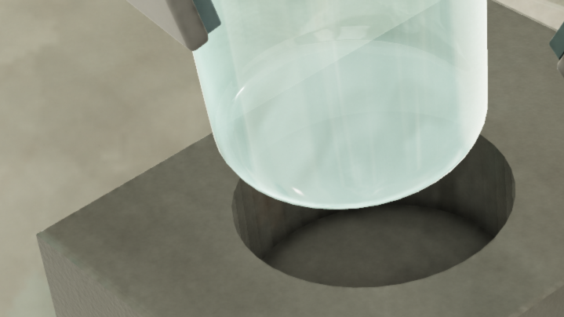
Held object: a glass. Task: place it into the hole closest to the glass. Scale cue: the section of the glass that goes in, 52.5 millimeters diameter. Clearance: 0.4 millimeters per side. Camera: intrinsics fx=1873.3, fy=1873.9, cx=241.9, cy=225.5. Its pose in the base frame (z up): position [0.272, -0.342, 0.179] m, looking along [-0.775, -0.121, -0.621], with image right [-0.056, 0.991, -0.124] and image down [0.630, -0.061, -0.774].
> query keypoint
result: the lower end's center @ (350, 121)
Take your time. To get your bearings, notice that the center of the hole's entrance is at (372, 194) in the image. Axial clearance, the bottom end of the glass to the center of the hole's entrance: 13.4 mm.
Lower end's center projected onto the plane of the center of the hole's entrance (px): (356, 177)
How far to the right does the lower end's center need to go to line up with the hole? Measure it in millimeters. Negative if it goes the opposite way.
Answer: 2.7
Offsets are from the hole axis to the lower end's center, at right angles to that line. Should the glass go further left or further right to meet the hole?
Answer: right
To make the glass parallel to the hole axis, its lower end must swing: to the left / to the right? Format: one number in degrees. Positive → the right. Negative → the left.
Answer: -1
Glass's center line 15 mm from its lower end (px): (342, 58)
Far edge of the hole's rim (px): (363, 112)
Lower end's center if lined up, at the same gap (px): (366, 137)
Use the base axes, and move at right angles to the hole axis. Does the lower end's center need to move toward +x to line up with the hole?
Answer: Yes
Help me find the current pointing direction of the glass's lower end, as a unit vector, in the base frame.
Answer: [-0.09, 0.01, -1.00]
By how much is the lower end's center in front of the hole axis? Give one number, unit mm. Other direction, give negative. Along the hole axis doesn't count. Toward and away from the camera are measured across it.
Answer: -5.5
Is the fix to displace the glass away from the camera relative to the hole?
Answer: No
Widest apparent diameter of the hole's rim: 284 px
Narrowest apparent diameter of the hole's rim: 174 px
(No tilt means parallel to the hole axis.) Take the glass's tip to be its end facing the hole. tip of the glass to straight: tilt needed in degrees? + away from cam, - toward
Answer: -5°
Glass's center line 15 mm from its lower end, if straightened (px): (342, 54)
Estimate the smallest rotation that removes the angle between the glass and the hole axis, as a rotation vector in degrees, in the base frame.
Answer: [0, -5, 0]
